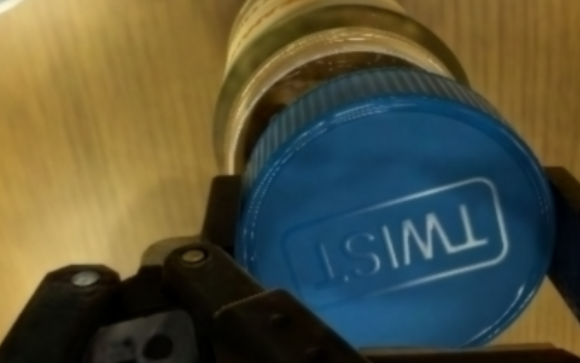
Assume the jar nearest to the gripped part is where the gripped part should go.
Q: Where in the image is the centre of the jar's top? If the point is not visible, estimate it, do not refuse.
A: (354,170)
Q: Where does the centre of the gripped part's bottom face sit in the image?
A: (383,208)
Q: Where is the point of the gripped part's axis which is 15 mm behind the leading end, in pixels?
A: (392,238)
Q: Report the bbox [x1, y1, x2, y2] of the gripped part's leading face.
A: [239, 68, 529, 328]
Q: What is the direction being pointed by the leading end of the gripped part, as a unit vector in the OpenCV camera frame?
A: [0.01, -0.38, 0.92]
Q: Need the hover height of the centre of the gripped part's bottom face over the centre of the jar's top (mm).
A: 5.6 mm
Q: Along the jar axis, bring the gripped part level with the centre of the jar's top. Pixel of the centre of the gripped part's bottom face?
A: (379,198)
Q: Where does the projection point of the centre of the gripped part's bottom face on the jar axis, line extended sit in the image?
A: (356,179)
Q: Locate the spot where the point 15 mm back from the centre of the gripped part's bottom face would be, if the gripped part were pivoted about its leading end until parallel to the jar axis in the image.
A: (393,238)
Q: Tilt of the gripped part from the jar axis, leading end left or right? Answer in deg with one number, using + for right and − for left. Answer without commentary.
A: +1
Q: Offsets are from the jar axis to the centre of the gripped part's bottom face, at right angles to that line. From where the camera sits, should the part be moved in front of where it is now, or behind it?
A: in front
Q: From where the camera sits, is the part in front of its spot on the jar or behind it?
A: behind
